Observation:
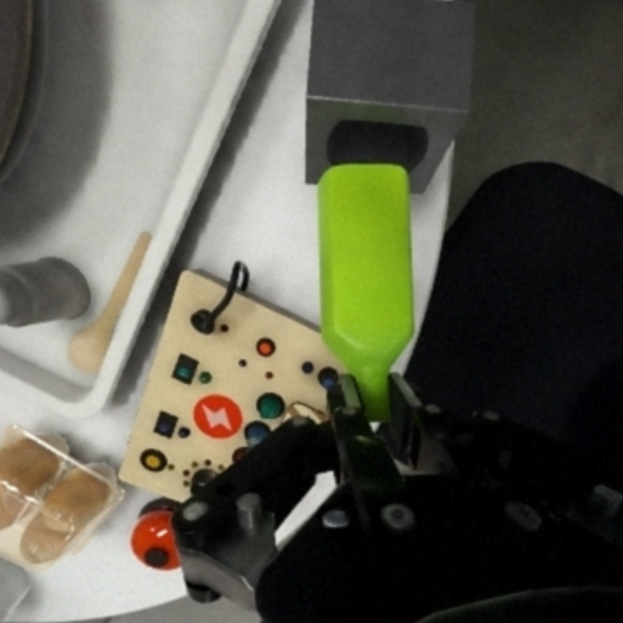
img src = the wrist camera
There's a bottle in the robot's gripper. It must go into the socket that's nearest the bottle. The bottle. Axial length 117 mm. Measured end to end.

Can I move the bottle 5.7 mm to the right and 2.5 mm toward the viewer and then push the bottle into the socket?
No. Tilt the bottle's rear end 6° to the left, pivoting on its leading end. Then make that move, and slide it straight in.
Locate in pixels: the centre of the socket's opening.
(375, 150)
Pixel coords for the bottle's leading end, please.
(361, 185)
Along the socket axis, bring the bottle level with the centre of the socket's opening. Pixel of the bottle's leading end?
(363, 154)
